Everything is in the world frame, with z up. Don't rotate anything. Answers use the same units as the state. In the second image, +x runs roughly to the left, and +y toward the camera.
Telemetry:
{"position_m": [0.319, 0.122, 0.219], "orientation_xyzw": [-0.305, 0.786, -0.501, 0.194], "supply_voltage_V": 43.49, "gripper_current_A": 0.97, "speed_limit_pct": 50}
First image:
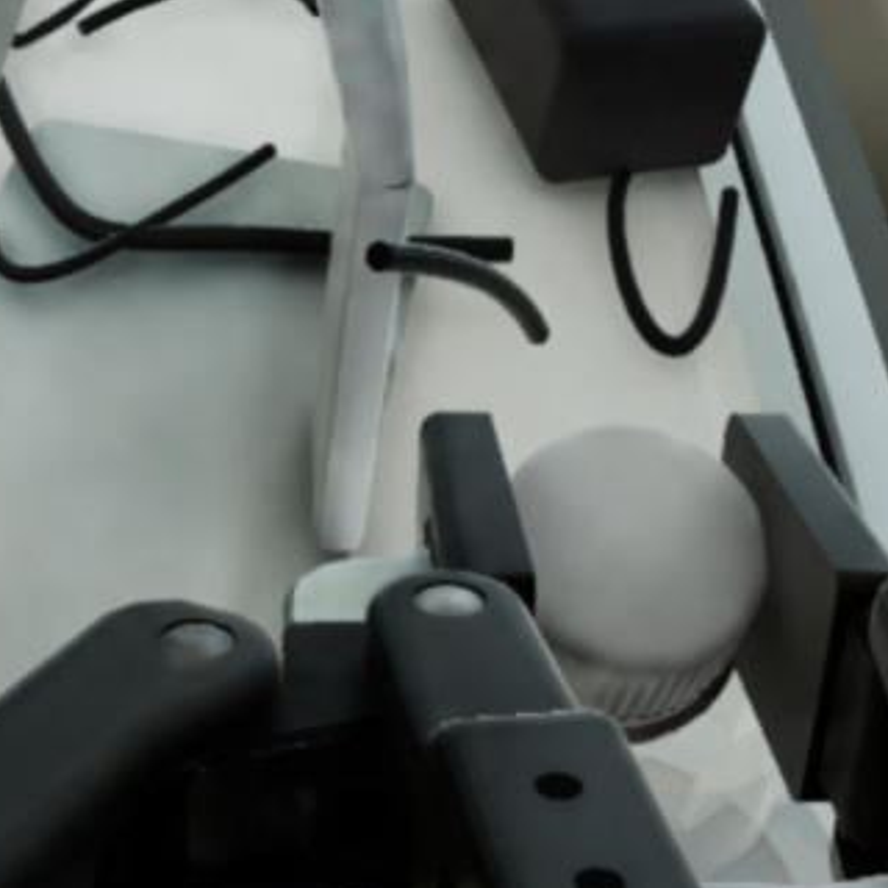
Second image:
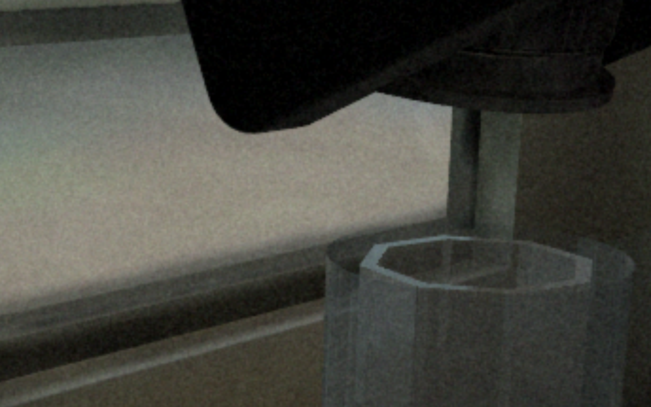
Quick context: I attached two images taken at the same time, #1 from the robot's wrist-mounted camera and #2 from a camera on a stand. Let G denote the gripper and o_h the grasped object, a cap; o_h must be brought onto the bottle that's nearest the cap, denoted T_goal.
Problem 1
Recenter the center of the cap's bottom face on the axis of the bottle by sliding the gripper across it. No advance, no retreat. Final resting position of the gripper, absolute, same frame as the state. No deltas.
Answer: [0.313, 0.112, 0.219]
